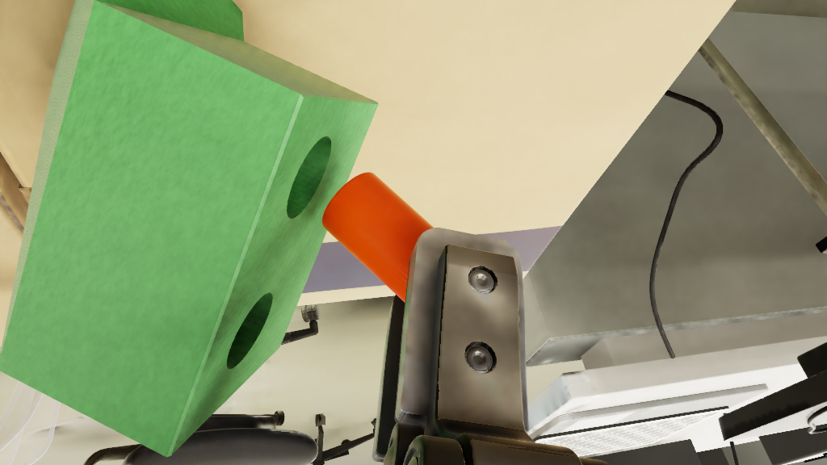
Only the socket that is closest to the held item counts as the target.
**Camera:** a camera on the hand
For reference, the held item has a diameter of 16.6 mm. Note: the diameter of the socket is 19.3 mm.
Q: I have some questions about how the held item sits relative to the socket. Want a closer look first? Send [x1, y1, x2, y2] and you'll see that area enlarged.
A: [240, 90, 440, 290]
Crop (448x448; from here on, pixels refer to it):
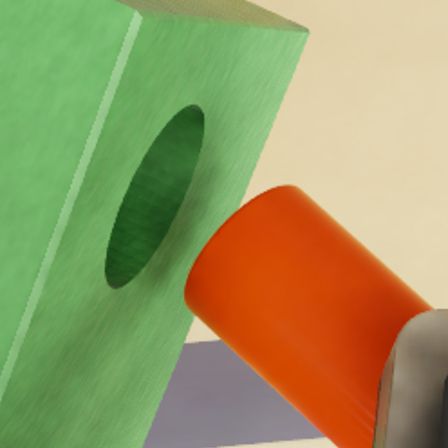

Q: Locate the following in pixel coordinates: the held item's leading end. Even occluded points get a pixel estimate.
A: (242, 246)

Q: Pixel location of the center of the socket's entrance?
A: (156, 197)

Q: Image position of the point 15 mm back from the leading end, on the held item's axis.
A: (348, 343)

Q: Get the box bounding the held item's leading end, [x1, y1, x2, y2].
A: [180, 182, 301, 309]

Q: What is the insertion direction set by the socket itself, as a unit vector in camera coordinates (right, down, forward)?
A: [-0.90, -0.42, 0.07]

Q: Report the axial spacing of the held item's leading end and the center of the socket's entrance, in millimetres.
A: 8.0 mm

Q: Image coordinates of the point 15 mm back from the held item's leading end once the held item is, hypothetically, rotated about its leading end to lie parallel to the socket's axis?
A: (376, 309)

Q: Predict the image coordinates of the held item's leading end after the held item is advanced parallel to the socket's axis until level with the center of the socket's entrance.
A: (171, 213)

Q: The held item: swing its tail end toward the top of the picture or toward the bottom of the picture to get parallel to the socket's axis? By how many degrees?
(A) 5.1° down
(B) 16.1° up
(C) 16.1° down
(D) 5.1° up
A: B

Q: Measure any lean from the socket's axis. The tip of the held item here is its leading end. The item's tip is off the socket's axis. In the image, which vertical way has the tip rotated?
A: Up

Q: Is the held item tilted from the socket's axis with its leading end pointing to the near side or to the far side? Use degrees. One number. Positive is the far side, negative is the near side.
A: 11.6

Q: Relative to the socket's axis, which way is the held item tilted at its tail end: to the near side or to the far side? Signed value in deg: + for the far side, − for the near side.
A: -11.6

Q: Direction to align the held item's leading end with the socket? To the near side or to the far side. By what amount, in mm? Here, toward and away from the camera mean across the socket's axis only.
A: Near side, 7.7 mm

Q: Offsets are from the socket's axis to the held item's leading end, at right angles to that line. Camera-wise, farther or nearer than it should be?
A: Farther
